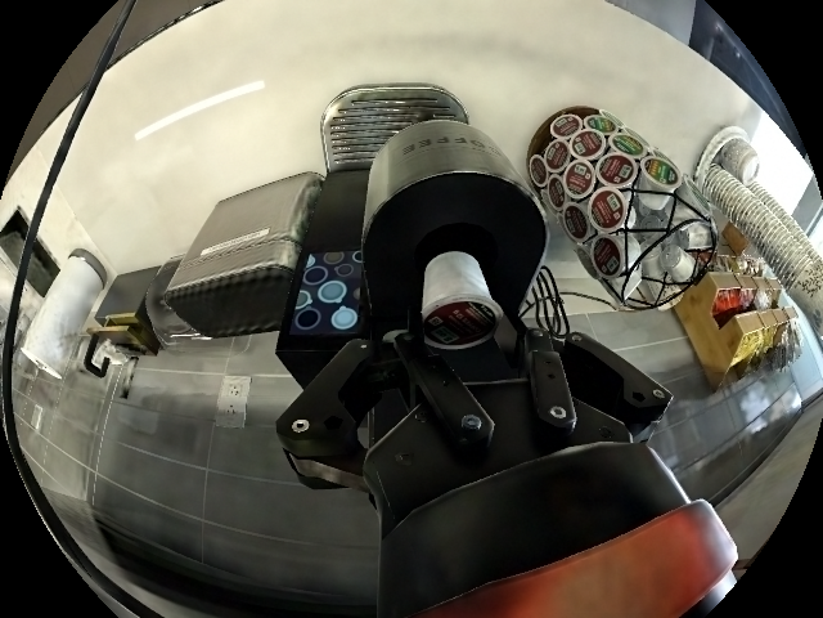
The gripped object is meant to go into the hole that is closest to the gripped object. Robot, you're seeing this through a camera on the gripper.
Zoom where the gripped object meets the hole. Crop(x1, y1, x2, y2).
crop(380, 170, 570, 360)
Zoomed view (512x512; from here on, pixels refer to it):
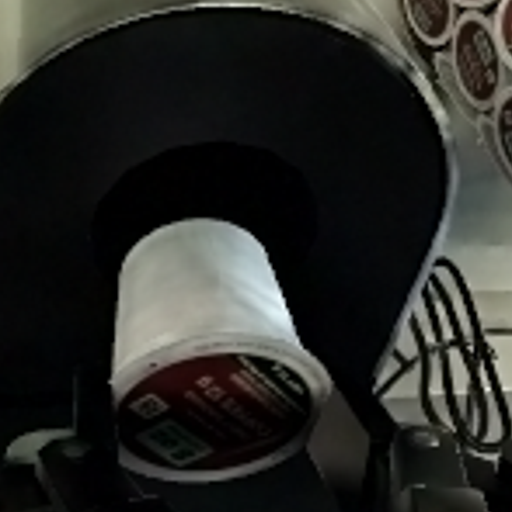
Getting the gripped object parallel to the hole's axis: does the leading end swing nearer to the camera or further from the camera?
nearer
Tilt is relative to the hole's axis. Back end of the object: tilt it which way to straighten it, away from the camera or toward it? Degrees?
Away from the camera, 4°
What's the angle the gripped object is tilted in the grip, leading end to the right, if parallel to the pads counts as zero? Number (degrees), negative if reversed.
1
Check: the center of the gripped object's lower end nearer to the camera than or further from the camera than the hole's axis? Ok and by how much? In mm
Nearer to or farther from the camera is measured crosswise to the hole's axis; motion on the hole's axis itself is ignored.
further, 9.0 mm
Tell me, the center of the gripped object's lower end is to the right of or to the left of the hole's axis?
left
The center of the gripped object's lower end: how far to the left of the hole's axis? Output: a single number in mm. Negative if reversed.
4.8
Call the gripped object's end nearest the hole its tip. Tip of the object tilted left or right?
Right
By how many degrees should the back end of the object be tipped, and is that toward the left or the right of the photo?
2°, toward the right.
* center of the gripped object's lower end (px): x=193, y=271
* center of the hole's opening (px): x=205, y=234
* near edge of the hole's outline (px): x=186, y=143
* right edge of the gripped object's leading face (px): x=265, y=258
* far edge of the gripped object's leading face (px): x=204, y=319
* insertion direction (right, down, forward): [-0.05, -0.80, 0.60]
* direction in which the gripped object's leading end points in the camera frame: [0.00, -0.77, 0.64]
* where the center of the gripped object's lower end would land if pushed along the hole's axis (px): x=191, y=263
